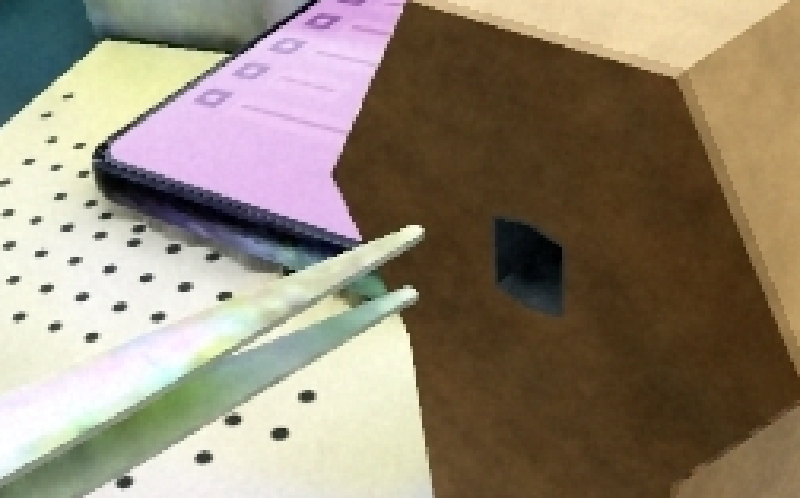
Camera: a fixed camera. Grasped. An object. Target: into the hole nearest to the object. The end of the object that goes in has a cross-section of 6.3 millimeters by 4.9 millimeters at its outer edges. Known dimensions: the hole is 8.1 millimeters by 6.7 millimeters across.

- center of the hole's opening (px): [528, 266]
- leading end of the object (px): [416, 262]
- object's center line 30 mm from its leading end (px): [88, 421]
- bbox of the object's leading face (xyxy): [405, 222, 427, 301]
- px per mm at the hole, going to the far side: 7.7
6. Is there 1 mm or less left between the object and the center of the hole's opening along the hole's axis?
no
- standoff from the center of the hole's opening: 1.22 cm
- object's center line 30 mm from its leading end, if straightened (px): [99, 474]
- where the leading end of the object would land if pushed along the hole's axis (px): [526, 188]
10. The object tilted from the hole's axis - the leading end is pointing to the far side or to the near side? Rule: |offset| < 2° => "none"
far side
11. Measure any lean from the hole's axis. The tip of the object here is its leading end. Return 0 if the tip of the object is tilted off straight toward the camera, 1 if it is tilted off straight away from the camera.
1
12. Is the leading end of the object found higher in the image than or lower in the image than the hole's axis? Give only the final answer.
higher
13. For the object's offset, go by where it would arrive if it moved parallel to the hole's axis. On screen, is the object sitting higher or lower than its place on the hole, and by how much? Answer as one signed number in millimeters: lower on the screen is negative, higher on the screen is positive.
+5.2 mm
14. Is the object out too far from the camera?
No
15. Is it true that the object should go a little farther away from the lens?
Yes
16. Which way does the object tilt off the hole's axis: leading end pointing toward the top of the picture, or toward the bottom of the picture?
down
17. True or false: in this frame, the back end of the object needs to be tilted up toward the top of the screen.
False
